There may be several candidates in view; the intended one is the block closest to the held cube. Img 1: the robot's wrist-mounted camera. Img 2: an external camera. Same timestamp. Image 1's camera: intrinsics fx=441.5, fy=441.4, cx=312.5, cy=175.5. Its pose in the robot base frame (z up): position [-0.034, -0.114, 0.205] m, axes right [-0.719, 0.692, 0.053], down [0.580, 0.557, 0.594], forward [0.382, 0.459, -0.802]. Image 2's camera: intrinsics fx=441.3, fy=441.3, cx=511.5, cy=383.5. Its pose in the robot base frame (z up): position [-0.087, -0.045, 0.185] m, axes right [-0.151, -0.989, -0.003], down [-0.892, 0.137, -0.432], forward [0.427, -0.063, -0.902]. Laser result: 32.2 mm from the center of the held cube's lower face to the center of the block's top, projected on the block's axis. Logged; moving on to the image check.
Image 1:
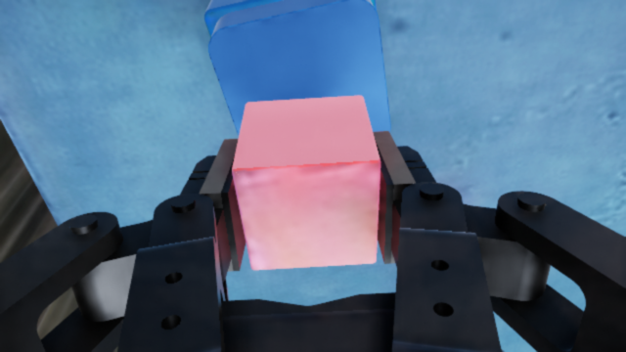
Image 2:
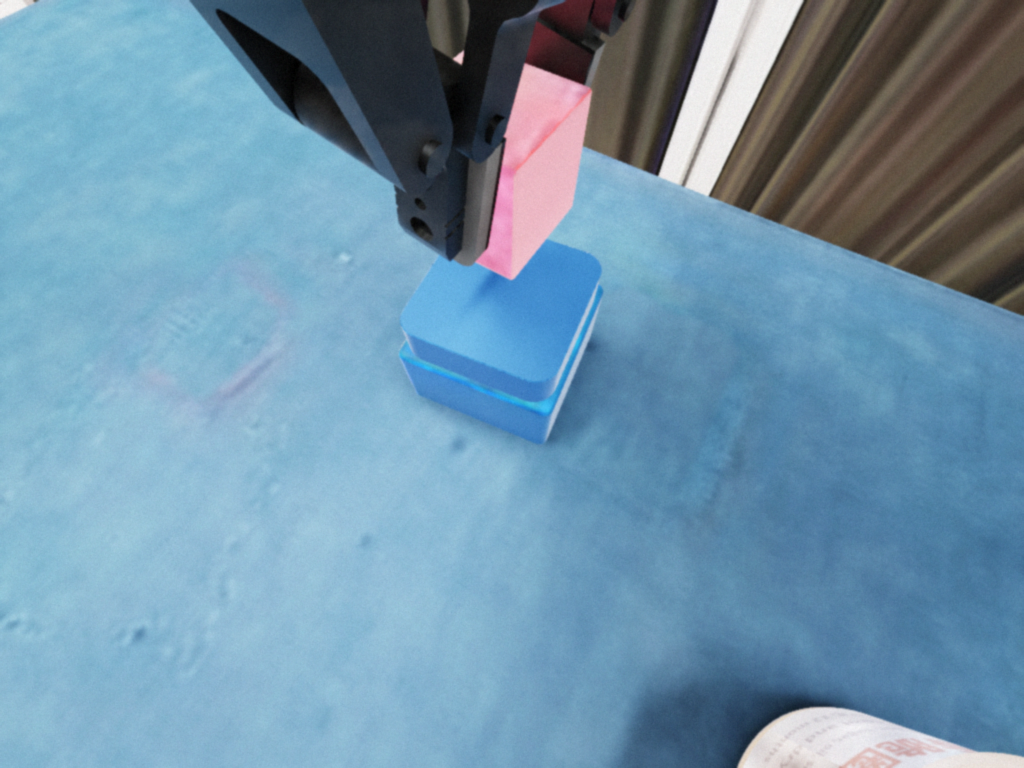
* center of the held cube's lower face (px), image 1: (307, 147)
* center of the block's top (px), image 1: (306, 93)
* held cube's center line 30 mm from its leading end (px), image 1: (309, 208)
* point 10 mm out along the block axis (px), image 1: (307, 105)
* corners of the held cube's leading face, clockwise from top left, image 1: (245, 101), (363, 93), (362, 187), (259, 193)
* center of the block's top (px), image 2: (503, 291)
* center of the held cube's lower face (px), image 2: (494, 218)
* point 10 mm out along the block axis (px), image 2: (503, 273)
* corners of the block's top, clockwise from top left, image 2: (466, 211), (608, 258), (550, 390), (389, 327)
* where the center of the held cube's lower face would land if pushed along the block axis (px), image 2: (497, 285)
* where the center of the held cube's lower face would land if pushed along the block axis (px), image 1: (304, 101)
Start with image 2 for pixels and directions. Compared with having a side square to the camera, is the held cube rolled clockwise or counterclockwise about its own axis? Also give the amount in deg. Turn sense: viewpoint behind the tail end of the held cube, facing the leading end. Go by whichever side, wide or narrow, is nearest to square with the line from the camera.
clockwise, 34°
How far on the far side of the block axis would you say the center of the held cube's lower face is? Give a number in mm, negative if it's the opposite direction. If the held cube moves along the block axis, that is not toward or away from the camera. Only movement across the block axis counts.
2.7
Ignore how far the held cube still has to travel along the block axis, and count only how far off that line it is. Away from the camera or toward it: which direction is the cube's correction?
Toward the camera.
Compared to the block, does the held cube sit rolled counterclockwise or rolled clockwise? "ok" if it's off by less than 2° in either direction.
clockwise
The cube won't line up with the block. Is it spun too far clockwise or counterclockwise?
It's spun 9° too far clockwise.
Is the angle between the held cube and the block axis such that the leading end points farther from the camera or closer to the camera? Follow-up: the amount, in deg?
closer, 1°
